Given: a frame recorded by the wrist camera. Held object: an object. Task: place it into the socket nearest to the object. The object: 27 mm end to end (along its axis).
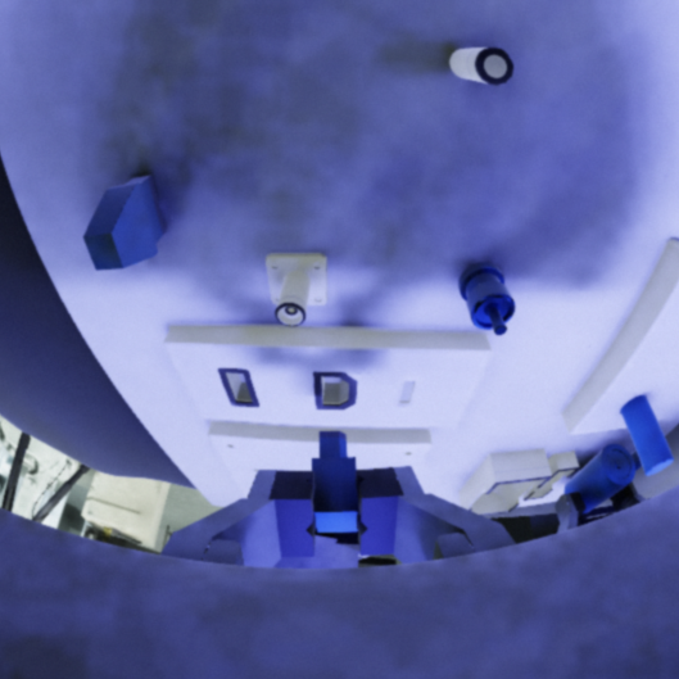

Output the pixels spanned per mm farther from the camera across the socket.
1.6

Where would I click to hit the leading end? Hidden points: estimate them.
(333, 444)

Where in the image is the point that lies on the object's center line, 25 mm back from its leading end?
(336, 517)

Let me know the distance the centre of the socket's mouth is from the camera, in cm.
13.1 cm

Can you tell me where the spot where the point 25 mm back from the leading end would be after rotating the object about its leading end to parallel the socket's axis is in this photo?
(329, 518)

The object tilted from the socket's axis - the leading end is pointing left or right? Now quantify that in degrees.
Left, 4.1 deg

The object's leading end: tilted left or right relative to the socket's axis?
Left

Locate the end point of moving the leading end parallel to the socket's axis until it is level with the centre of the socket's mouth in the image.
(336, 385)

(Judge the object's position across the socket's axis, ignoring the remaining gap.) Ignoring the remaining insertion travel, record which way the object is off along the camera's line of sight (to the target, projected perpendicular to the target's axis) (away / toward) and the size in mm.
Toward, 5 mm

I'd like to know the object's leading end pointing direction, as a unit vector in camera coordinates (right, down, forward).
[-0.03, -0.68, 0.73]

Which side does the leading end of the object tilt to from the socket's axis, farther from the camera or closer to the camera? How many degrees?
Farther, 1.9 deg
